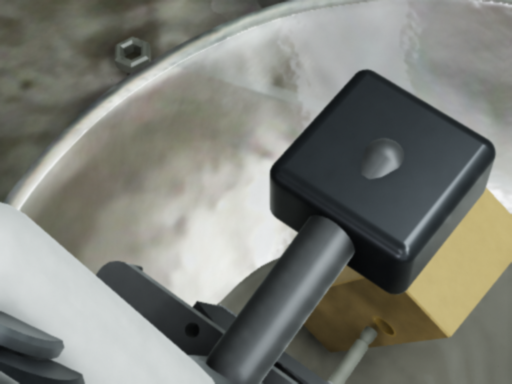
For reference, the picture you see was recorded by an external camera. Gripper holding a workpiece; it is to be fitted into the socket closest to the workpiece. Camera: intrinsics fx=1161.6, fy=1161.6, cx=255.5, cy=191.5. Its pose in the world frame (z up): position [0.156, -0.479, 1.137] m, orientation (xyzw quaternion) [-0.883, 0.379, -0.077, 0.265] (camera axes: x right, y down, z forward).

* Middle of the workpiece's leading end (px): (371, 330)
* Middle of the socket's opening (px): (384, 326)
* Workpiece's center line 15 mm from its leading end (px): (348, 364)
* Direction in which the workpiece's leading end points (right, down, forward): [0.57, -0.73, 0.38]
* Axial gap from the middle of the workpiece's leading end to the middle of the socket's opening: 2 mm
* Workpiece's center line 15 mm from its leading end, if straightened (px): (345, 361)
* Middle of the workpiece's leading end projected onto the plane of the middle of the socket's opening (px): (375, 326)

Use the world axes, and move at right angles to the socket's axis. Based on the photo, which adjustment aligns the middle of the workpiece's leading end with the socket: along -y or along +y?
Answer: -y

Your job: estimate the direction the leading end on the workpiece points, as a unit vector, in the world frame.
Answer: [0.99, 0.17, 0.02]

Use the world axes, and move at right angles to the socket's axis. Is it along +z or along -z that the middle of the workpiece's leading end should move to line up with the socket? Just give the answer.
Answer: +z

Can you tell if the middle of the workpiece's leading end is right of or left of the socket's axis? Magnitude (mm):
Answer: 2 mm left

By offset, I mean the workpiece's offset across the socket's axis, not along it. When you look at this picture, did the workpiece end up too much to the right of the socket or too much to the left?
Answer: left

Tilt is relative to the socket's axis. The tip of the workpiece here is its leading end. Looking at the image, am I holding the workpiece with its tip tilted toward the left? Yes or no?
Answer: Yes

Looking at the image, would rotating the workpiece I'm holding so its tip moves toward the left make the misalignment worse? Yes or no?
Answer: Yes

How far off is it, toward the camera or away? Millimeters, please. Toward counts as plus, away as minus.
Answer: -6 mm

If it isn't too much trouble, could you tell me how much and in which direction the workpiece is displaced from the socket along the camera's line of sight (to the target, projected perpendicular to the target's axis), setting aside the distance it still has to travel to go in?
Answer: 6 mm away from the camera
